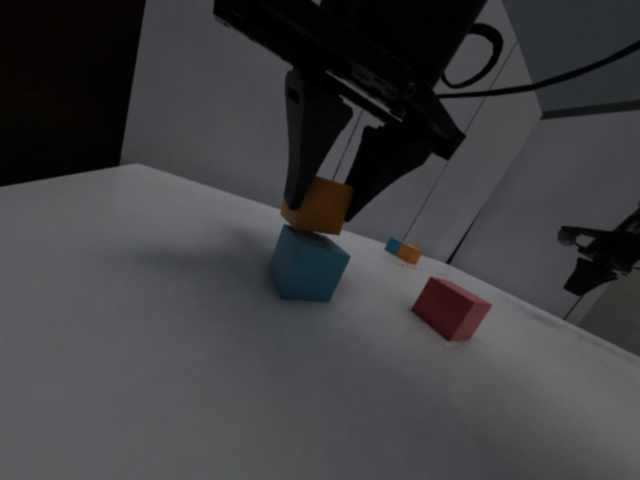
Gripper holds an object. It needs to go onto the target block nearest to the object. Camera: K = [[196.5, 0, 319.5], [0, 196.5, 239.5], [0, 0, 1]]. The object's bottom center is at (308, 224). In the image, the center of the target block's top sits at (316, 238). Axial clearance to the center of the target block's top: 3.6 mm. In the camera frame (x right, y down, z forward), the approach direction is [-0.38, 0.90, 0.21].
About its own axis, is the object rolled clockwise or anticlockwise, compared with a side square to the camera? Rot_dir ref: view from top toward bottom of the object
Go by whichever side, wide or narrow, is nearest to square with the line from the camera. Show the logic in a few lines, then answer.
Across its bottom, its midline runs from (286, 221) to (328, 227)
Square to the camera, that would run from (285, 218) to (330, 231)
So it's rolled about 27° anticlockwise
Answer: anticlockwise

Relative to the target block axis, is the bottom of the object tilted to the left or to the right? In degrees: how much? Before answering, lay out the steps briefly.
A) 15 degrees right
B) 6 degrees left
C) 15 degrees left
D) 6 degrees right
Bottom at (308, 224)
30 mm back along its center line: (317, 190)
If it were straight, that would be at (321, 191)
The difference has a component of 4.0 px to the left
At about 1.23 px/mm, that's 4.0 / 1.23 = 3.3 mm
Its top leans asin(3.3 / 30) = 6° that way, so its bottom points to the right
Answer: D

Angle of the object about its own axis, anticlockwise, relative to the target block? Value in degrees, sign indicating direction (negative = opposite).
1

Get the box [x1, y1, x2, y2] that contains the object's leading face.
[279, 214, 339, 235]

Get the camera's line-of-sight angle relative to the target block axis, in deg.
78

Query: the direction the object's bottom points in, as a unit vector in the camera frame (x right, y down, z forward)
[-0.27, 0.92, 0.28]

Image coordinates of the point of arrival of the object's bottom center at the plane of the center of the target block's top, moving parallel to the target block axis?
(307, 228)
